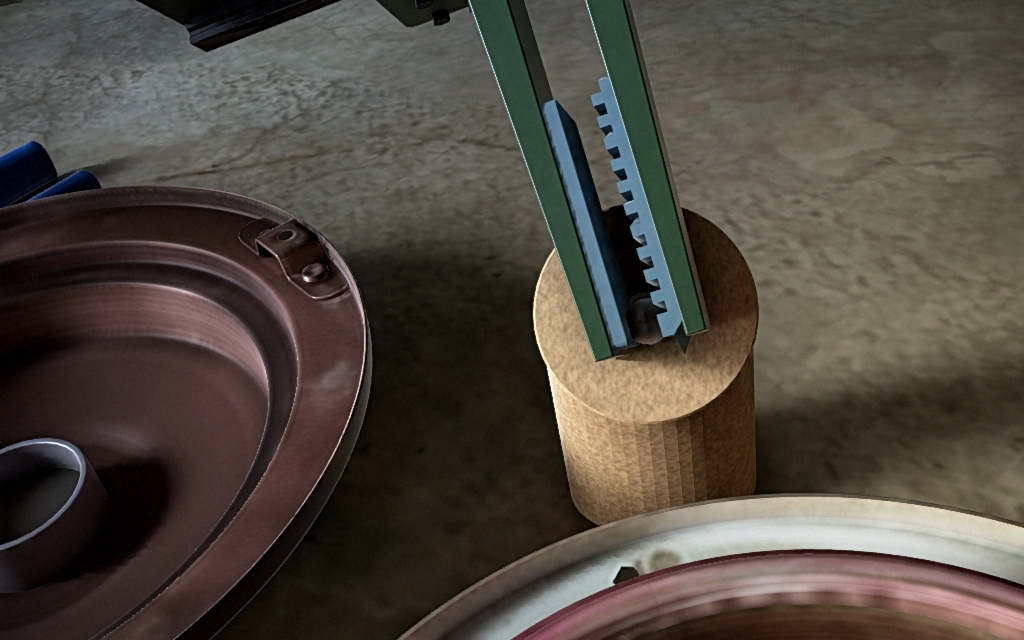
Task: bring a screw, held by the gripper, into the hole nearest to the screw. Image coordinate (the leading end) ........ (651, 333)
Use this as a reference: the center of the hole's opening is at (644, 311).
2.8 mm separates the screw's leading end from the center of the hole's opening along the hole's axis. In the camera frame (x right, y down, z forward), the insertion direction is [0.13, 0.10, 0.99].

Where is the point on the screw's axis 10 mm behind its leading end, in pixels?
(648, 324)
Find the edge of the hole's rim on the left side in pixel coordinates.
(624, 311)
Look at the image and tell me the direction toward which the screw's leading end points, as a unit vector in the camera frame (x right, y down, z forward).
[0.18, 0.17, 0.97]
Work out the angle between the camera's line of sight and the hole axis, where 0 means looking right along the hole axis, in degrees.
6.3
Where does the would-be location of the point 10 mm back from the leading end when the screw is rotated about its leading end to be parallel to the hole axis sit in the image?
(651, 328)
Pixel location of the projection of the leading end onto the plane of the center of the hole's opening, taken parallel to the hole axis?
(651, 334)
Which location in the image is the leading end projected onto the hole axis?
(644, 309)
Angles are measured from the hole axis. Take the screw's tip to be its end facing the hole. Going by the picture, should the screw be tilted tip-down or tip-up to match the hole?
tip-up
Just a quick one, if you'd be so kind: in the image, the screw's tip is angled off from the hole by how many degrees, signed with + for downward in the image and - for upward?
+3.9°
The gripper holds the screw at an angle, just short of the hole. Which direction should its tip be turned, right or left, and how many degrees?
Left, 3.1 degrees
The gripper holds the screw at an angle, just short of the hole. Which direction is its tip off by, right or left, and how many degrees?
Right, 3.1 degrees
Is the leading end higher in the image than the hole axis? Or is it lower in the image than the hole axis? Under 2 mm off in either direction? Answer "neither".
Lower
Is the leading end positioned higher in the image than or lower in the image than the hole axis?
Lower
